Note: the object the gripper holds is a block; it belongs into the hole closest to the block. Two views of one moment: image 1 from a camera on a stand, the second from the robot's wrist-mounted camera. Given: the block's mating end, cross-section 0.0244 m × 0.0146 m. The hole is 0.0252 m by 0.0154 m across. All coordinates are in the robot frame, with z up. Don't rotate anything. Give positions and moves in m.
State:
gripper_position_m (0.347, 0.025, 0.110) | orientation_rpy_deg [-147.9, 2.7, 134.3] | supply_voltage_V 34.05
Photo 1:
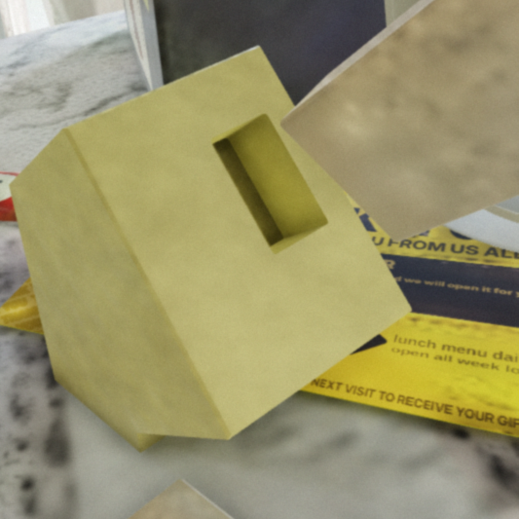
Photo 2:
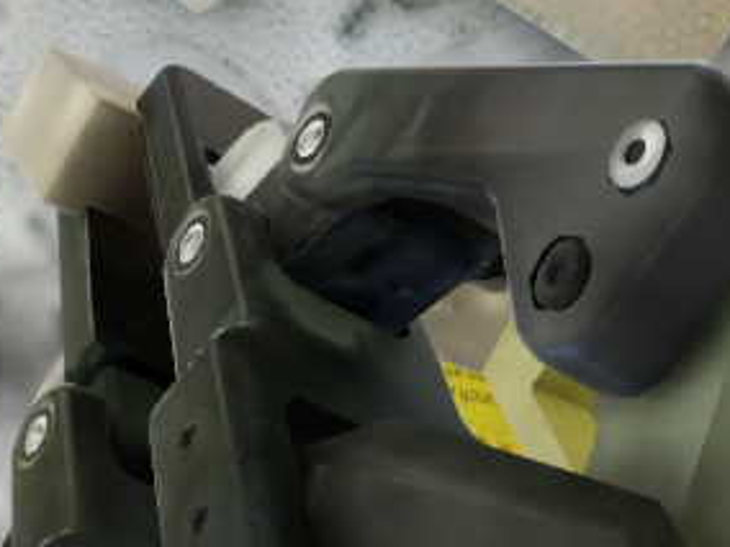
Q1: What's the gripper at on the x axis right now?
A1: 0.347 m
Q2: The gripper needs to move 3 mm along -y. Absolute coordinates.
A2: (0.347, 0.022, 0.110)
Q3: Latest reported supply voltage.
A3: 34.05 V
